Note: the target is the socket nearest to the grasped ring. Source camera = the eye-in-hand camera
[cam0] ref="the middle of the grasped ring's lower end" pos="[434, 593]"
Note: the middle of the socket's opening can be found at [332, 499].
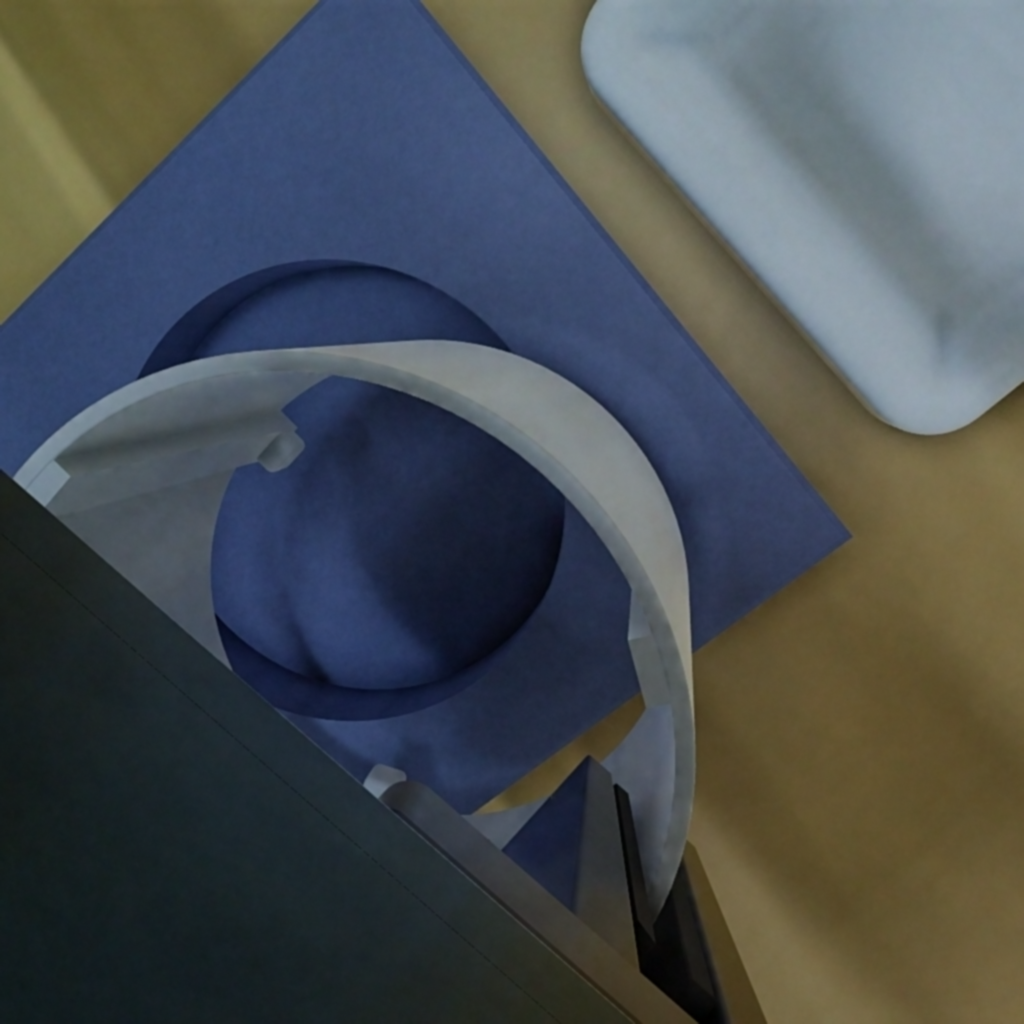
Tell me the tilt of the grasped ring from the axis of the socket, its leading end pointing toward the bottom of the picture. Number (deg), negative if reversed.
0
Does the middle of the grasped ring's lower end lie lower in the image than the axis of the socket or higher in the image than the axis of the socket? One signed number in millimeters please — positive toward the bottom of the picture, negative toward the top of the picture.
12.7
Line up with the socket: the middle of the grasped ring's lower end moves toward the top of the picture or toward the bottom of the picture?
Up
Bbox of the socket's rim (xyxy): [114, 260, 563, 720]
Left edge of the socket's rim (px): [115, 493]
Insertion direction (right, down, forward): [0.15, -0.17, 0.97]
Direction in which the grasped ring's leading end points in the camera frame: [0.16, -0.18, 0.97]
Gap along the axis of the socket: 15.3 mm
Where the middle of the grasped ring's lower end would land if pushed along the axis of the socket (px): [454, 572]
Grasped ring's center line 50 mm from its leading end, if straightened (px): [338, 701]
